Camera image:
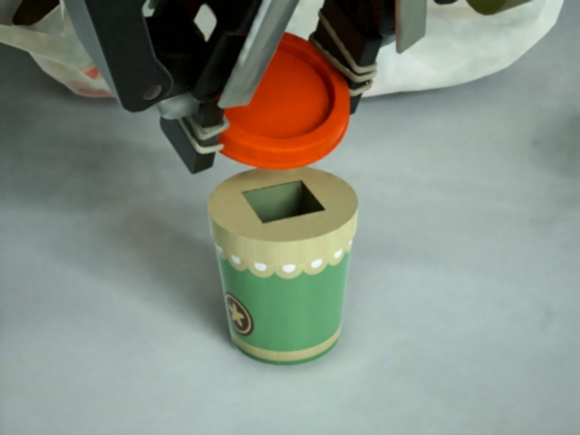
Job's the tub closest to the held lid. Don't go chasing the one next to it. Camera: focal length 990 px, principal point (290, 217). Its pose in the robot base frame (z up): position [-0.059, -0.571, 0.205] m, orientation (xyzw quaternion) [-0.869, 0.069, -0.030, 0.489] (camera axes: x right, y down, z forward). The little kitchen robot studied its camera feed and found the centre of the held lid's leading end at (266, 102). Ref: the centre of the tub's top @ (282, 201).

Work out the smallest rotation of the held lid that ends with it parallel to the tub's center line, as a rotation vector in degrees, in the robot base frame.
[-25, -9, 0]

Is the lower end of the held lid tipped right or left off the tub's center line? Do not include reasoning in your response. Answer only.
left

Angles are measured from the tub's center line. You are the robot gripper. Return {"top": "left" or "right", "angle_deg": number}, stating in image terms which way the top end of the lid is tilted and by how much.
{"top": "right", "angle_deg": 11.6}

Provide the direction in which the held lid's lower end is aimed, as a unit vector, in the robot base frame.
[-0.15, 0.43, -0.89]

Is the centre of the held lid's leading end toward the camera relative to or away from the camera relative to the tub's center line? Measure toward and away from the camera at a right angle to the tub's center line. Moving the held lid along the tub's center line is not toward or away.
away

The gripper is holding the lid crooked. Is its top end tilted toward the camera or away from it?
toward

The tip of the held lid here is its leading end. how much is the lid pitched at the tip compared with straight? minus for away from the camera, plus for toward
-24.5°

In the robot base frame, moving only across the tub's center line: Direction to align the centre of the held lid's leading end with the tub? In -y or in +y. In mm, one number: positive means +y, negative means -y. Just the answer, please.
-14.5

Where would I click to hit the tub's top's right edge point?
(358, 199)

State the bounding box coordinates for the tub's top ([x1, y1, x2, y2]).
[208, 165, 357, 241]

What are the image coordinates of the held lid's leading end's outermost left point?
(182, 92)

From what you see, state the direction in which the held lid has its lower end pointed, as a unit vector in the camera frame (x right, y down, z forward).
[-0.20, 0.56, 0.81]

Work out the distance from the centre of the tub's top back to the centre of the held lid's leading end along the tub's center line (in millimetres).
27.0

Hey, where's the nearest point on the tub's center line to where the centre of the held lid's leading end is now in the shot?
(280, 121)

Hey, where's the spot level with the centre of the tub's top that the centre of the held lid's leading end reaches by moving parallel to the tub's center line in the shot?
(268, 179)

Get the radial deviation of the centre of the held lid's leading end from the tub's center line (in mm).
14.7
